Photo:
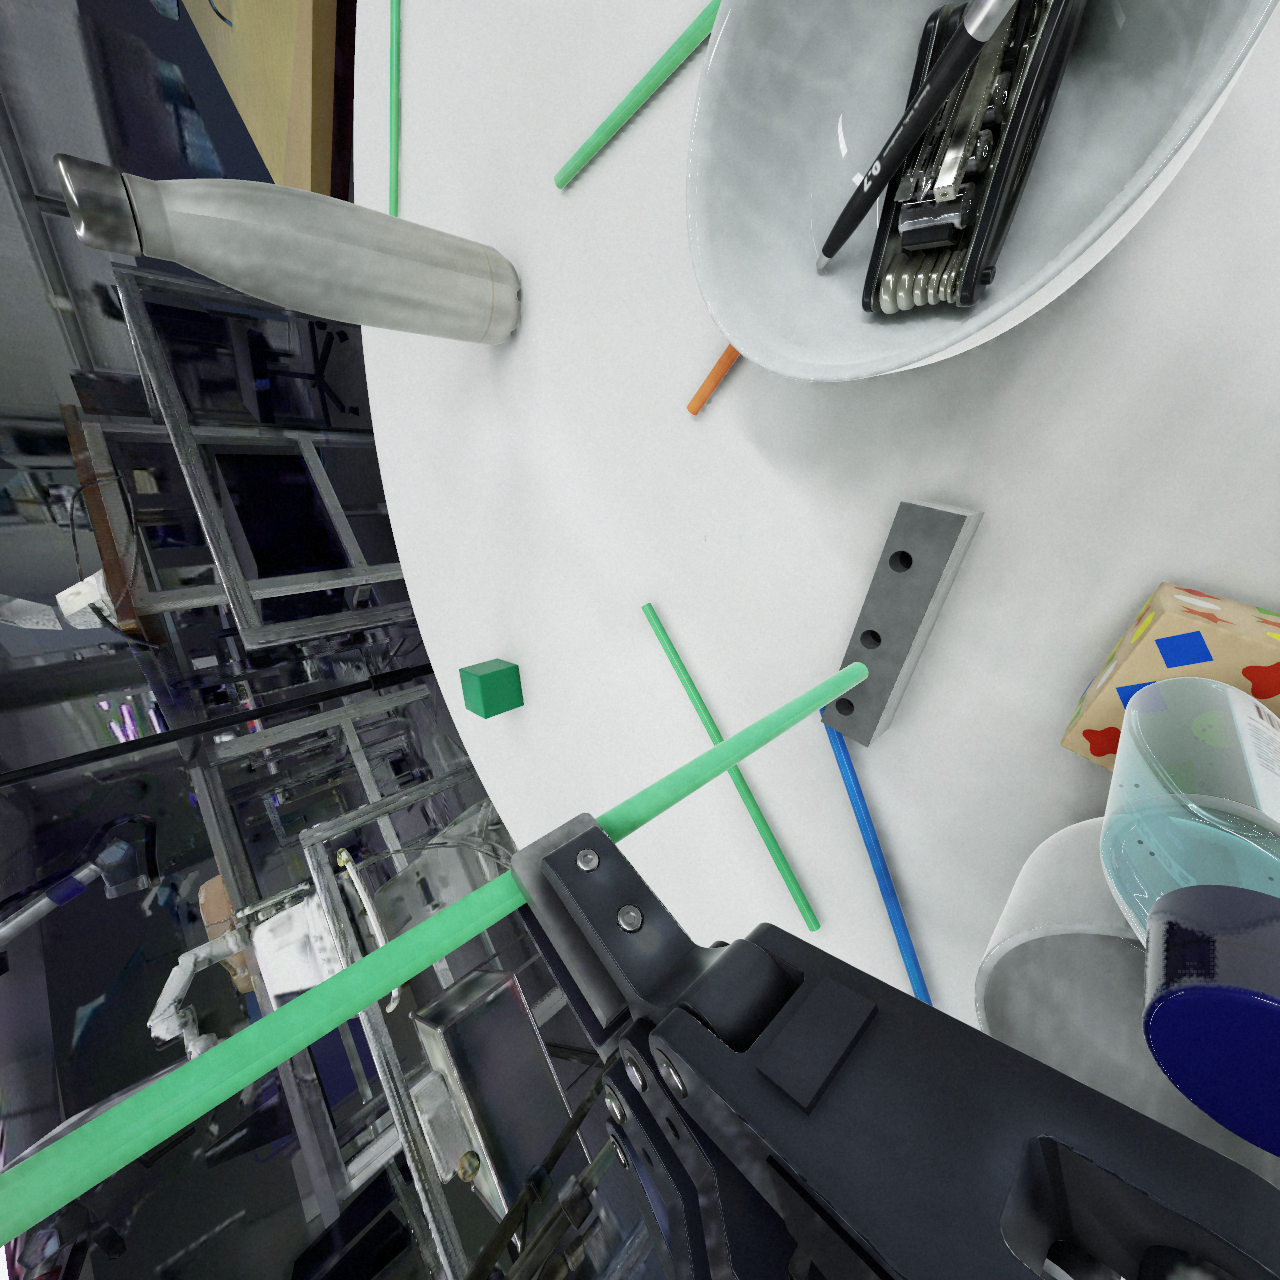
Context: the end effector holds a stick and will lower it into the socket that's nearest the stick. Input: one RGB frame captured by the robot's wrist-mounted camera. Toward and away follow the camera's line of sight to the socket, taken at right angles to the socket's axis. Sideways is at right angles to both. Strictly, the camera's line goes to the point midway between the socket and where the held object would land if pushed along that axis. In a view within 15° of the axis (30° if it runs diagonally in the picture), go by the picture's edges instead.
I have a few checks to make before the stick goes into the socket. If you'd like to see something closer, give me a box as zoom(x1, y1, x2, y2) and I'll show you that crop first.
zoom(800, 580, 950, 730)
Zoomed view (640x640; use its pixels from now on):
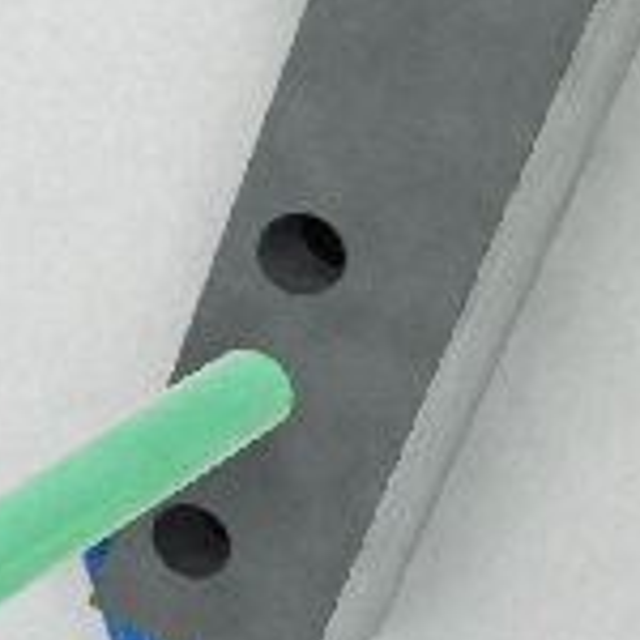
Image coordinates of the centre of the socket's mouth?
[300, 254]
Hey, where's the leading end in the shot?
[251, 389]
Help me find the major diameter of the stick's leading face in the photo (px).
88 px
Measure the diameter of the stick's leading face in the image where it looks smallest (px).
71 px
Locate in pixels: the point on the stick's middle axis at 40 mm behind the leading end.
[18, 535]
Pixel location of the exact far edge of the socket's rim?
[265, 276]
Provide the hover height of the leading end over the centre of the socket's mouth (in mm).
33.9 mm
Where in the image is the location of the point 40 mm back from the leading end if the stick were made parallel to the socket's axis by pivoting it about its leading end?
[52, 516]
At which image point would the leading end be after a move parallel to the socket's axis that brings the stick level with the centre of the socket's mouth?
[382, 305]
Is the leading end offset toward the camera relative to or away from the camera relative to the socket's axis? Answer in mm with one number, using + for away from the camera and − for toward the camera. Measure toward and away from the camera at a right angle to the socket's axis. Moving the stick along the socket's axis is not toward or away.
-4.0
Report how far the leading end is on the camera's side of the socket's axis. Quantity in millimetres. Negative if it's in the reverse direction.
4.0
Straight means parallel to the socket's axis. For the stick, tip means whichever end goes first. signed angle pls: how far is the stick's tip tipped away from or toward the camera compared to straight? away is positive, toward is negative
-6°
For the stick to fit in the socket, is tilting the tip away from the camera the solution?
Yes
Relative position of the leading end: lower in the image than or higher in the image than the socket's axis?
lower
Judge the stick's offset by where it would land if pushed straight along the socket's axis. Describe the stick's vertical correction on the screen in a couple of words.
Move it up
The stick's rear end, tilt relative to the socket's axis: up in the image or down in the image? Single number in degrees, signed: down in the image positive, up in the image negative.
0
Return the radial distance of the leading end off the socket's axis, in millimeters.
9.9 mm
